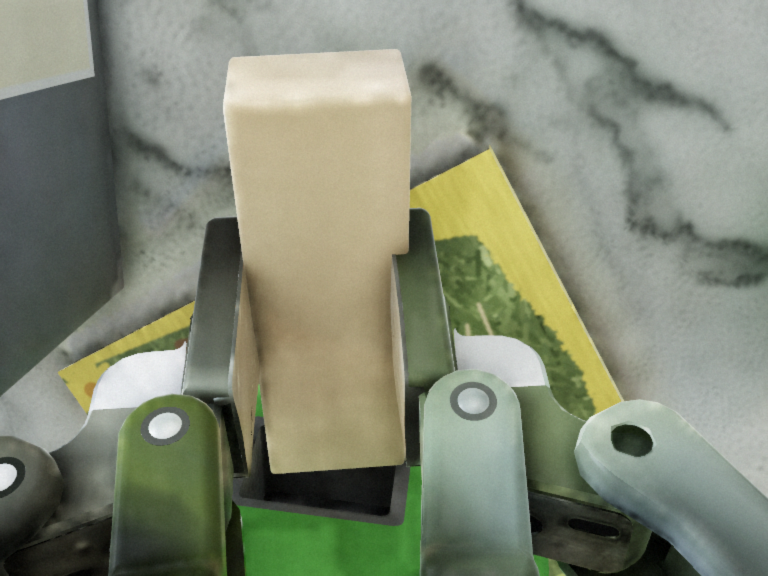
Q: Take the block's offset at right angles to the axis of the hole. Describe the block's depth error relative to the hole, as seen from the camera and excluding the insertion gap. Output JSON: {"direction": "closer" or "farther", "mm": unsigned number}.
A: {"direction": "closer", "mm": 1.8}

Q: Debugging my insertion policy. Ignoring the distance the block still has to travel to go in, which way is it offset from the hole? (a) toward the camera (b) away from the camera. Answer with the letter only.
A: a

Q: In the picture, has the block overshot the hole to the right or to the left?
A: It has overshot to the right.

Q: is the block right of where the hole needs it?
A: yes

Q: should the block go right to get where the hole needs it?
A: no

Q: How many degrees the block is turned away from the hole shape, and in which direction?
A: 12° counterclockwise

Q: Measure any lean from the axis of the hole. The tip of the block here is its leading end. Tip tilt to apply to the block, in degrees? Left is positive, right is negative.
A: +4°

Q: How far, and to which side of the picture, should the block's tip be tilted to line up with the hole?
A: 4° to the left
